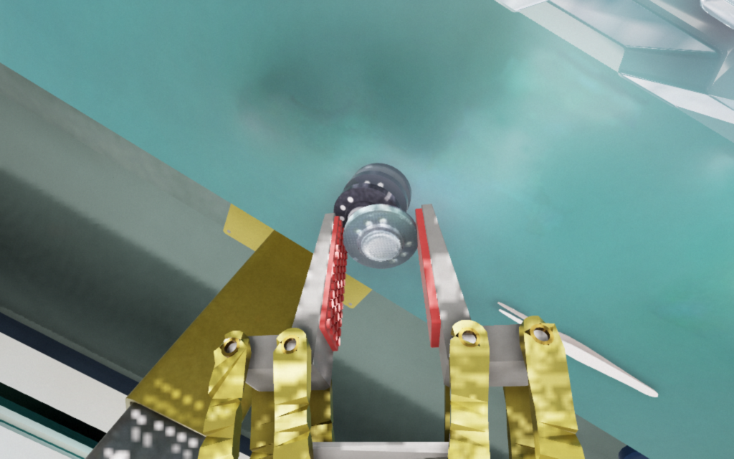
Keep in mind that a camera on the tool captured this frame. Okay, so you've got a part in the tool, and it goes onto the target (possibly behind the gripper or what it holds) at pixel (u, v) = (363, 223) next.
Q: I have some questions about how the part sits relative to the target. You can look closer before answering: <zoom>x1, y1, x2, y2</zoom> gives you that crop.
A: <zoom>300, 160, 430, 290</zoom>
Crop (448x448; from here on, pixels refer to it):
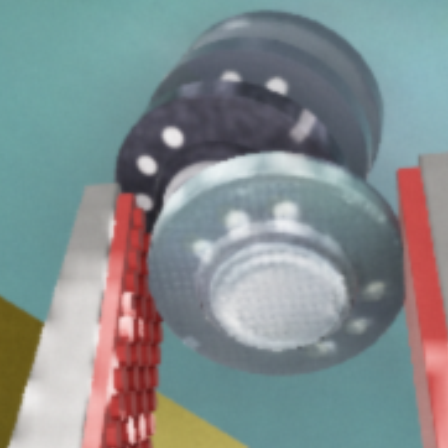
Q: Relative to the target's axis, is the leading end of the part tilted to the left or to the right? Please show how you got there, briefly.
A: Leading end at [277, 259]
10 mm back along its center line: [275, 305]
If it were straight, that would be at [261, 303]
The difference has a component of 14.2 px to the right
At about 7.46 px/mm, that's 14.2 / 7.46 = 1.9 mm
Its tail end leans asin(1.9 / 10) = 11° that way, so its leading end points to the left
So: Left
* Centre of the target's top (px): [219, 221]
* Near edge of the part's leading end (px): [322, 156]
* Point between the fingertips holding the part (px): [274, 239]
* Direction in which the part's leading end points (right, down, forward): [0.06, -0.59, 0.80]
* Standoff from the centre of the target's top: 3.9 mm
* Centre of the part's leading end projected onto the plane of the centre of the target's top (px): [283, 243]
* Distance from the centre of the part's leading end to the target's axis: 9.8 mm
